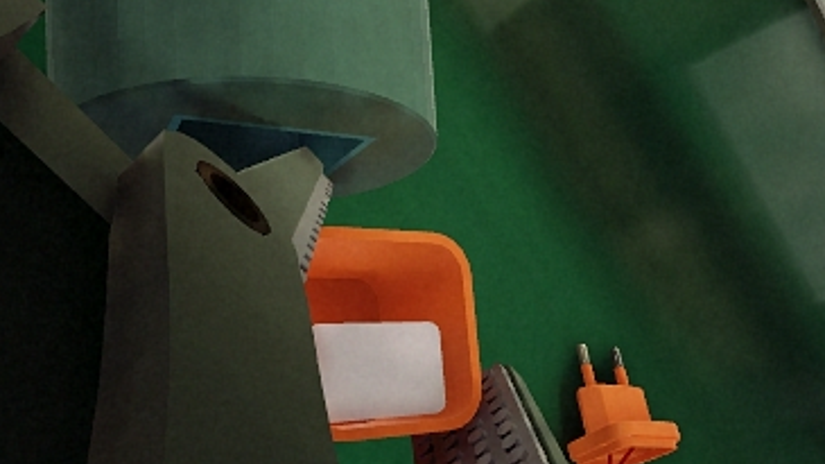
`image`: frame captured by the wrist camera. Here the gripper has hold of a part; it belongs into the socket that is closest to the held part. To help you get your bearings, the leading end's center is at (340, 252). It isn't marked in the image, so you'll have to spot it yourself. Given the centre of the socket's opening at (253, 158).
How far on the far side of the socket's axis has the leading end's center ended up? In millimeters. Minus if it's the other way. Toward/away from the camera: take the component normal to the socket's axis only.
-14

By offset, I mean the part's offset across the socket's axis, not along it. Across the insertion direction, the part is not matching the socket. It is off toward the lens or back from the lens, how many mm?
Toward the lens, 14 mm.

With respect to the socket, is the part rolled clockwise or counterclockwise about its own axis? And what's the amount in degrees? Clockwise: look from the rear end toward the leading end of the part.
clockwise, 3°

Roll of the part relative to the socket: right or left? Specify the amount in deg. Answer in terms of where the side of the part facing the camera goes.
right, 3°

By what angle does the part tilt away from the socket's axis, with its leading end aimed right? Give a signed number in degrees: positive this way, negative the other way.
-1

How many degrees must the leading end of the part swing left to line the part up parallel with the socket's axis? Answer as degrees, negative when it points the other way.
-1

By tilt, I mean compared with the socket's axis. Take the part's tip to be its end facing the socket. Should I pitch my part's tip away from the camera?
No.

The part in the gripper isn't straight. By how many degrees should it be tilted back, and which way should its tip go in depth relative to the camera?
2°, tip toward the camera
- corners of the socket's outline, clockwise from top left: (182, 119), (365, 139), (304, 187), (151, 176)
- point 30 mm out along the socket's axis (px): (260, 309)
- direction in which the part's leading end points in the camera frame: [-0.08, -0.99, 0.11]

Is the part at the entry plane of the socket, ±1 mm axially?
no
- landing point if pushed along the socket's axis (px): (333, 133)
